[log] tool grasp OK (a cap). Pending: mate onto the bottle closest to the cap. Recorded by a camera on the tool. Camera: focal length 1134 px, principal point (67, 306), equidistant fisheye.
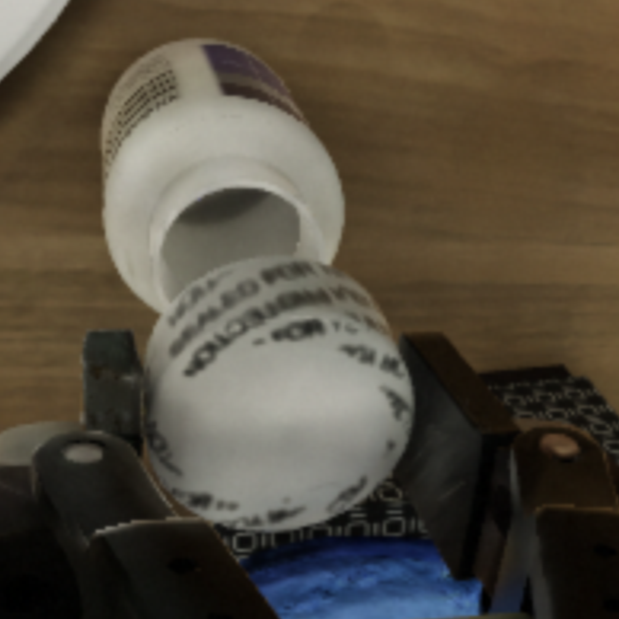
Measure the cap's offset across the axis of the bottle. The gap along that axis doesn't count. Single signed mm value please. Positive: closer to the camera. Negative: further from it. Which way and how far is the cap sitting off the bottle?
-3.2

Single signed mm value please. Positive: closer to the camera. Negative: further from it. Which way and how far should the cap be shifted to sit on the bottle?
3.2

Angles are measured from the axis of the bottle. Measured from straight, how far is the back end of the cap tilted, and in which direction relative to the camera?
7°, away from the camera

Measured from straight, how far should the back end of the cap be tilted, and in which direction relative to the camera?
7°, toward the camera
